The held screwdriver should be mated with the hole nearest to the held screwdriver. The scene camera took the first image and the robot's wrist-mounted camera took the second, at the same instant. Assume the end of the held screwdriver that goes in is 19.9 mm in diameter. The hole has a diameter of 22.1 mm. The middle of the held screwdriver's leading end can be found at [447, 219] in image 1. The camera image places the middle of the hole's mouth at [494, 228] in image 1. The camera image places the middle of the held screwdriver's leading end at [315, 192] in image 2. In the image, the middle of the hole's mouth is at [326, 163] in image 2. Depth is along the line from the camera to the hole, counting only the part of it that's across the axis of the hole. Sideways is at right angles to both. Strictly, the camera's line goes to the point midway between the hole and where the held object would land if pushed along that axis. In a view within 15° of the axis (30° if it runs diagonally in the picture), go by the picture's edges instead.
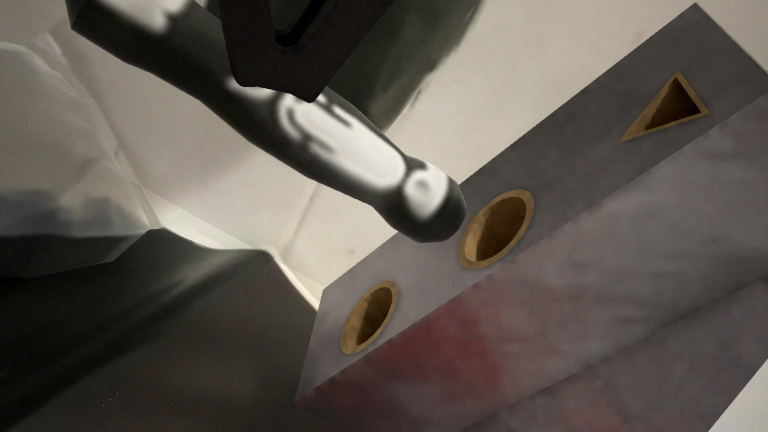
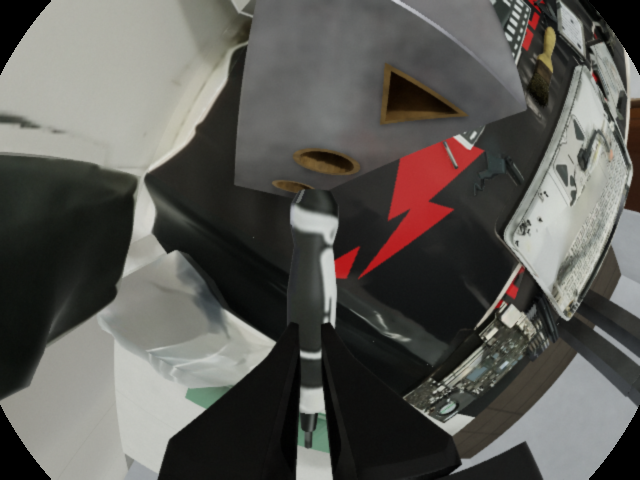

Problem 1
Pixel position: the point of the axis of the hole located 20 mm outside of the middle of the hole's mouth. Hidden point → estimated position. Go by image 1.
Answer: [444, 184]

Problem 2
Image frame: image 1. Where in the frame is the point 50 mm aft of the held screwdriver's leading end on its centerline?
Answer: [301, 121]

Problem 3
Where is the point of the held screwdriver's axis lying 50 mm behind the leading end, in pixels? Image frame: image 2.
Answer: [311, 310]

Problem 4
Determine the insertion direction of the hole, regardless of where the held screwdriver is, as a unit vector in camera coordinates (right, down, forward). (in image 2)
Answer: [0.18, -0.98, 0.05]

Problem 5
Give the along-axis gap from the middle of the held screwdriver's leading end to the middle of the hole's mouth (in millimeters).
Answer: 10.9 mm

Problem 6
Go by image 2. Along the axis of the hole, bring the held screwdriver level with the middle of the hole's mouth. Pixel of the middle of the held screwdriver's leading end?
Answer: [319, 167]

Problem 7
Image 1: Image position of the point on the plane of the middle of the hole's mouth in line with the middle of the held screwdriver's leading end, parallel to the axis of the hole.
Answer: [474, 242]

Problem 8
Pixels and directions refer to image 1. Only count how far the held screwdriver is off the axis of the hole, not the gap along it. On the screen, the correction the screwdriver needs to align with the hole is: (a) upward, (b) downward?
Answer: (a) upward

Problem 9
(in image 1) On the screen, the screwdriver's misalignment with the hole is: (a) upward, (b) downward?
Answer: (b) downward

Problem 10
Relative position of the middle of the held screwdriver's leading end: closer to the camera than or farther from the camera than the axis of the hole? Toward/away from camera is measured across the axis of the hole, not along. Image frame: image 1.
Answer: farther

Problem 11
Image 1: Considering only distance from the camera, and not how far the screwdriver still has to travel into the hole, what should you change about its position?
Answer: Move it closer to the camera

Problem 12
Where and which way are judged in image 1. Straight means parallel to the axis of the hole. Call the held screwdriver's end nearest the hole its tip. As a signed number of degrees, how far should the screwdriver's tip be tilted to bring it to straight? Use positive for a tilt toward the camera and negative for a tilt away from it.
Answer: +7.9°

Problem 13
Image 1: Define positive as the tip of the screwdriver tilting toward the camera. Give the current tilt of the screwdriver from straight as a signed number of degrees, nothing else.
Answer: -7.9

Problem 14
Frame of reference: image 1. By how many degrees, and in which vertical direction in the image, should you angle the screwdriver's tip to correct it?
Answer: 5.4° down

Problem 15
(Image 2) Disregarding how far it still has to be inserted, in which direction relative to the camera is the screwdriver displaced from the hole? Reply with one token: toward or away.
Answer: away
